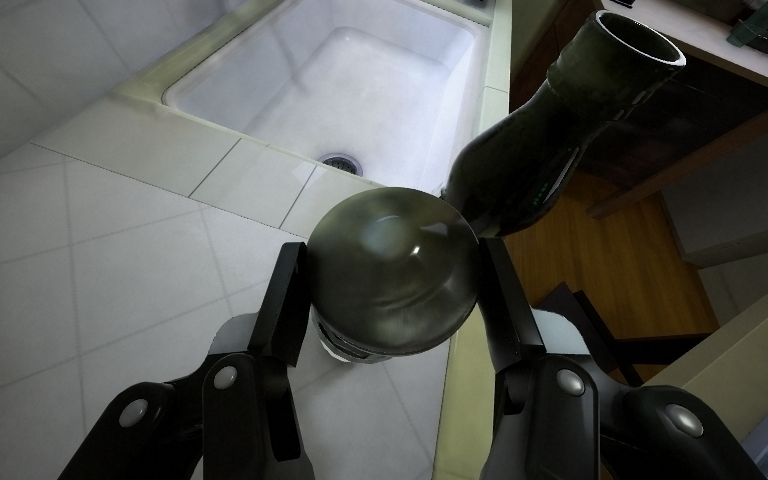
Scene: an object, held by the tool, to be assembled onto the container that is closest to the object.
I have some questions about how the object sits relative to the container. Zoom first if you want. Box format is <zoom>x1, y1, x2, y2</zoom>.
<zoom>270, 90, 540, 360</zoom>
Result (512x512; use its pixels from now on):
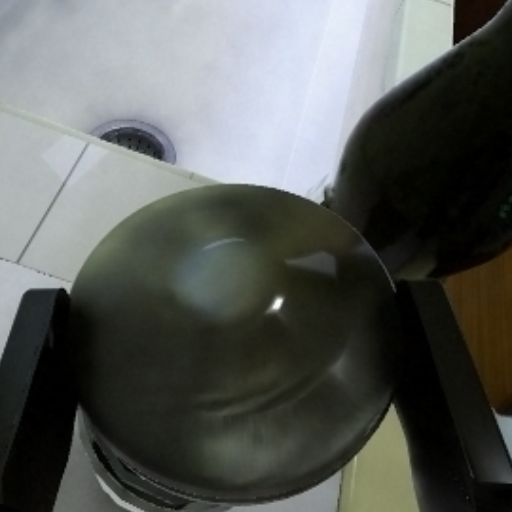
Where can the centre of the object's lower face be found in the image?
(231, 334)
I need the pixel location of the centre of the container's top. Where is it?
(196, 384)
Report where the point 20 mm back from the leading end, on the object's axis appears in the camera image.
(230, 285)
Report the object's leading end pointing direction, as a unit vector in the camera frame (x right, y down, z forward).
[0.05, 0.54, 0.84]
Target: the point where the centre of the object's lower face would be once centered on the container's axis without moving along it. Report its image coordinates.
(221, 345)
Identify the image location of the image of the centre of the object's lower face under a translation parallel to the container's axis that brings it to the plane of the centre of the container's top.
(204, 376)
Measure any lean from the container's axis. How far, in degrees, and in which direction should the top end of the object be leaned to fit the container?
14° to the right
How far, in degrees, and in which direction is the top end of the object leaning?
14° to the left
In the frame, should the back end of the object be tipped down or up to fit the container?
down
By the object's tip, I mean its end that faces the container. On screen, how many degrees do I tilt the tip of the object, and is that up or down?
6°, up
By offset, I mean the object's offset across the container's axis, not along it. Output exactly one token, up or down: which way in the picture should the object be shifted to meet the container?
down
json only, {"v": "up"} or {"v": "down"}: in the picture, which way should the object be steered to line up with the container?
{"v": "down"}
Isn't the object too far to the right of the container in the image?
Yes
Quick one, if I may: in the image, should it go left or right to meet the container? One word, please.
left
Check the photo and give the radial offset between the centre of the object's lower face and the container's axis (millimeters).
3.5 mm
